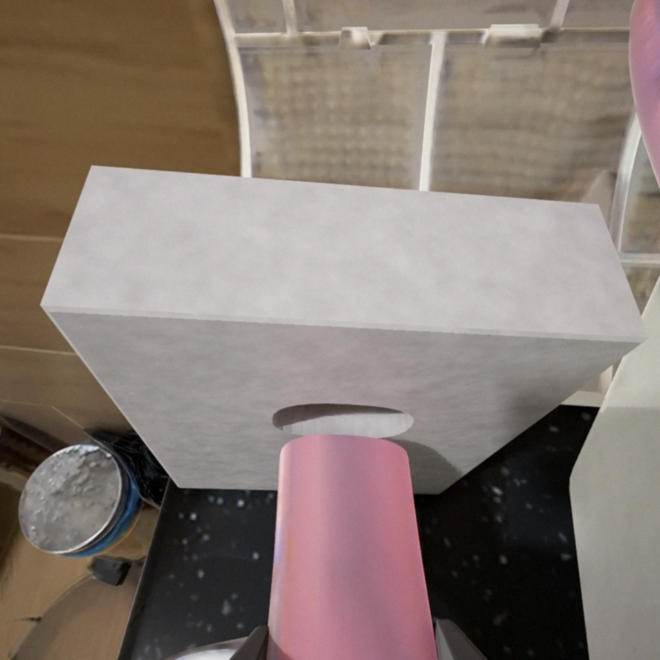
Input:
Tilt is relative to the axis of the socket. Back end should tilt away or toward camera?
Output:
away
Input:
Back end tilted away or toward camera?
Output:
toward
